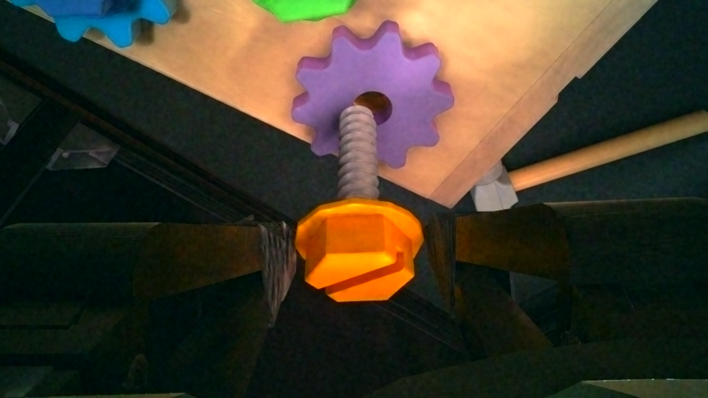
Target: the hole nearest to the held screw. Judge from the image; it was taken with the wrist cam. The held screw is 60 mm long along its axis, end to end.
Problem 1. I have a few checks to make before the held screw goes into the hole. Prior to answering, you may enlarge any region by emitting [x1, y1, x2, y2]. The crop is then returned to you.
[280, 50, 450, 220]
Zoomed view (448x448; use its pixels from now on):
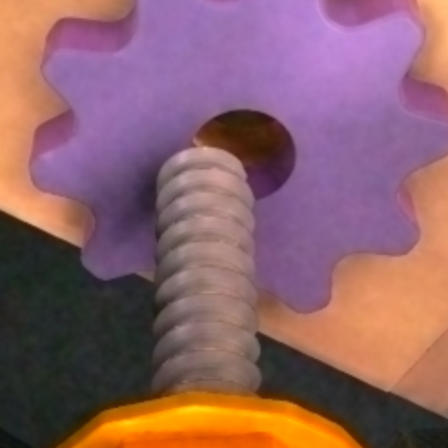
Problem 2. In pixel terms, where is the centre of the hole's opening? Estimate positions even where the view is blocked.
[242, 157]
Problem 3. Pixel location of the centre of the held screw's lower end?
[201, 176]
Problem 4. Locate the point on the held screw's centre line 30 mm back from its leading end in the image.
[202, 363]
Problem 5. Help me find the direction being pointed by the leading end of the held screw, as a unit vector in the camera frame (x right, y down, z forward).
[0.00, -0.78, 0.62]
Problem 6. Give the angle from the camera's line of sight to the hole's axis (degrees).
31°
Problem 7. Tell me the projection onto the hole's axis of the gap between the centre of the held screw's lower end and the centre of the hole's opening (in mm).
4 mm
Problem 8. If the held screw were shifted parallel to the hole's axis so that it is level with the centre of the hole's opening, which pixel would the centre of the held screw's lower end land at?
[201, 158]
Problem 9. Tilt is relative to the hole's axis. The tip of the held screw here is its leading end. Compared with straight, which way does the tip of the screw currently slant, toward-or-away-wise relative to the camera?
Toward the camera
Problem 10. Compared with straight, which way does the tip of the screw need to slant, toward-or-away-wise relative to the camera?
Away from the camera
